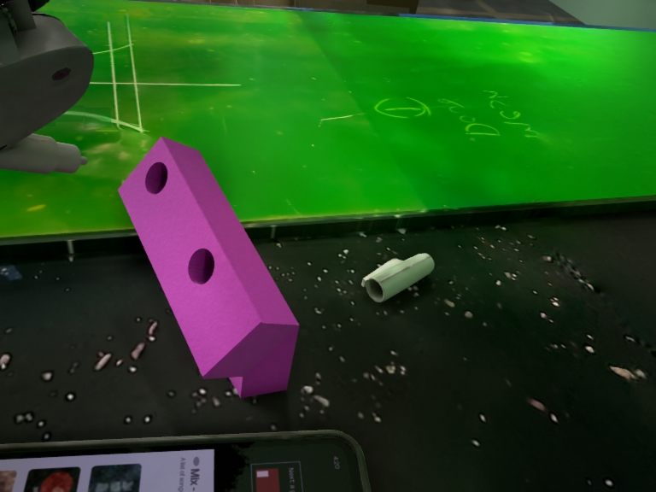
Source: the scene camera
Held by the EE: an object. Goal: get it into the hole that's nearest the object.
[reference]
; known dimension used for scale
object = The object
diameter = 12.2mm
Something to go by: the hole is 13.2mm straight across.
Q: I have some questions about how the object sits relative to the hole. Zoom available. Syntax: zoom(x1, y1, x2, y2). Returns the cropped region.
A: zoom(0, 50, 290, 340)
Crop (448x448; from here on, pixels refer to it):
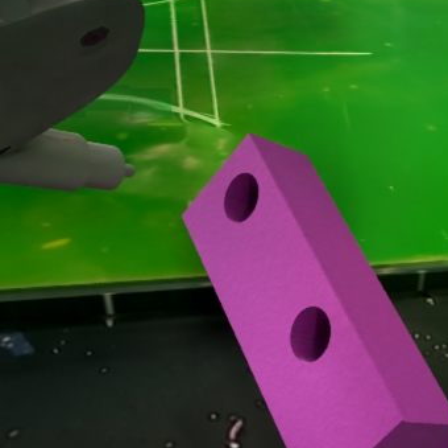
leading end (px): (133, 171)
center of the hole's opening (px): (241, 197)
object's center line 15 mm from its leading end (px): (73, 162)
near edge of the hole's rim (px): (257, 202)
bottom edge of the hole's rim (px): (233, 222)
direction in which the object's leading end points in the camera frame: [0.47, -0.01, 0.88]
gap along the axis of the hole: 32.0 mm
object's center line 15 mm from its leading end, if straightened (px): (70, 152)
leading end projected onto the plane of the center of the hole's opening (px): (246, 206)
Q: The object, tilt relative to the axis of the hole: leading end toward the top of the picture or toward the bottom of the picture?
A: up
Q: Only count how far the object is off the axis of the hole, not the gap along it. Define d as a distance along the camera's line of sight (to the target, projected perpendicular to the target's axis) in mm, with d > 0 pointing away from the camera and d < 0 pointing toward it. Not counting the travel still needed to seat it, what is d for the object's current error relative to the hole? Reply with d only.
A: -2.9
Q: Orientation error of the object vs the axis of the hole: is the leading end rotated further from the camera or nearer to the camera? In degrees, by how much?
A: 7.3 degrees further
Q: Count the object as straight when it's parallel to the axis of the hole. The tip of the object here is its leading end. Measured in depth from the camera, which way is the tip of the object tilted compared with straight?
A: Away from the camera
